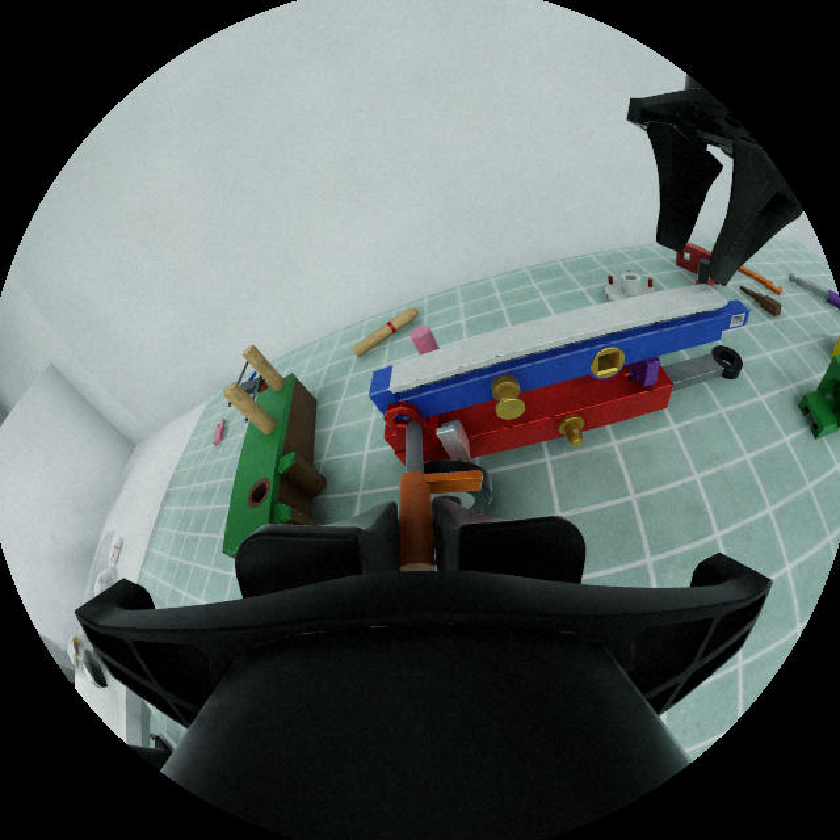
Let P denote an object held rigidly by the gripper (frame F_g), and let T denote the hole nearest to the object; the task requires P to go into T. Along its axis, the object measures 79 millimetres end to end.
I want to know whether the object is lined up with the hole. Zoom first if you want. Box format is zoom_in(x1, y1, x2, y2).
zoom_in(360, 370, 500, 510)
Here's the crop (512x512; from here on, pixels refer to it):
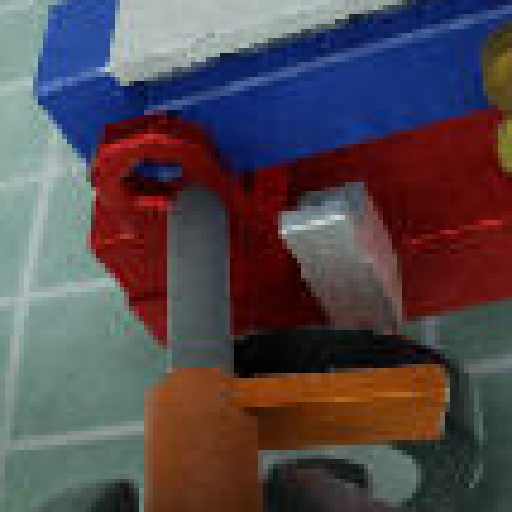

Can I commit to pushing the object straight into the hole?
No. Swing the object's tail end 3° left and 8° away from the camera, pivoting on its leading end. Shift the object 5.9 mm left. Then slide it straight in.

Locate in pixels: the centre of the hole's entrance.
(156, 184)

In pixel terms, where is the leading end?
(196, 194)

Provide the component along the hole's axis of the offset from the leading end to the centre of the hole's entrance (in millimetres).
1.5 mm

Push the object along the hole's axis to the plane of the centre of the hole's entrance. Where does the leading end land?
(197, 186)
